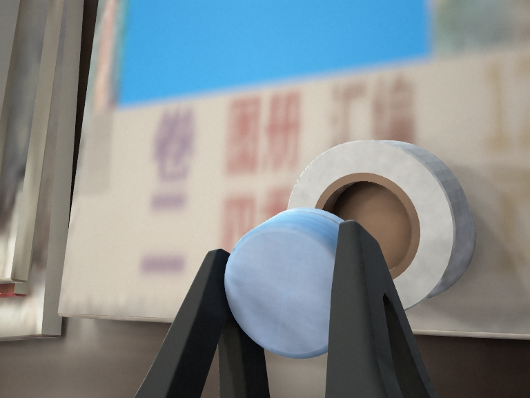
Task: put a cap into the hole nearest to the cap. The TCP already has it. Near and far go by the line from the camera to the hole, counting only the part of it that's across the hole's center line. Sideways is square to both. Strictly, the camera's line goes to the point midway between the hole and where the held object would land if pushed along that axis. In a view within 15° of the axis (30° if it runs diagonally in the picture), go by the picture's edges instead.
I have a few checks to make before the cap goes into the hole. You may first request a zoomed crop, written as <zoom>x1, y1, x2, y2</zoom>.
<zoom>200, 60, 530, 390</zoom>
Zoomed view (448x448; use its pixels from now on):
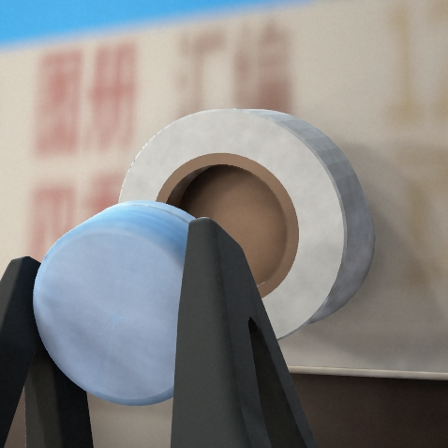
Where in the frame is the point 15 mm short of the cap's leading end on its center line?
x=117, y=316
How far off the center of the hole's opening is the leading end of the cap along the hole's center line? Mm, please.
54.0 mm
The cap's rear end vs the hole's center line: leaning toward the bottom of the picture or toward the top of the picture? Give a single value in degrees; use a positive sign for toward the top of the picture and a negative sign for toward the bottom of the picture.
-8
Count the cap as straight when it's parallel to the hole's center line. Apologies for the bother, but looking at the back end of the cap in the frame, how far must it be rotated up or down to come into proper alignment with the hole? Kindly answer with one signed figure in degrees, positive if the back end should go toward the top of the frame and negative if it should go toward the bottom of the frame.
+8°
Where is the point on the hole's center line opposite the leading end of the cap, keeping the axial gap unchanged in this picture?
x=113, y=271
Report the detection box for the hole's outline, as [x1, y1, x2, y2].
[162, 164, 286, 294]
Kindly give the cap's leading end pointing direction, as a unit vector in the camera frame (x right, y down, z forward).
[0.41, -0.20, 0.89]
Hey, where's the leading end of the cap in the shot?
x=149, y=285
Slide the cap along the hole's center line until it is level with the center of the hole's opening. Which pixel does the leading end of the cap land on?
x=250, y=239
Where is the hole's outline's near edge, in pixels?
x=280, y=204
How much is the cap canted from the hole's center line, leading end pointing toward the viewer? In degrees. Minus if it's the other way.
-3
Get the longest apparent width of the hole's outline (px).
132 px
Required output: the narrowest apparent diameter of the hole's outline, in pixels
122 px
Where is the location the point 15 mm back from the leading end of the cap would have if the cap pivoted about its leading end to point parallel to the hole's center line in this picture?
x=107, y=304
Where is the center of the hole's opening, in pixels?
x=221, y=230
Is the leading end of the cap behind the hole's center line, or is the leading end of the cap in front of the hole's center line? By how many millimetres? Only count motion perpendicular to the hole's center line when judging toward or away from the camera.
in front, 5.6 mm
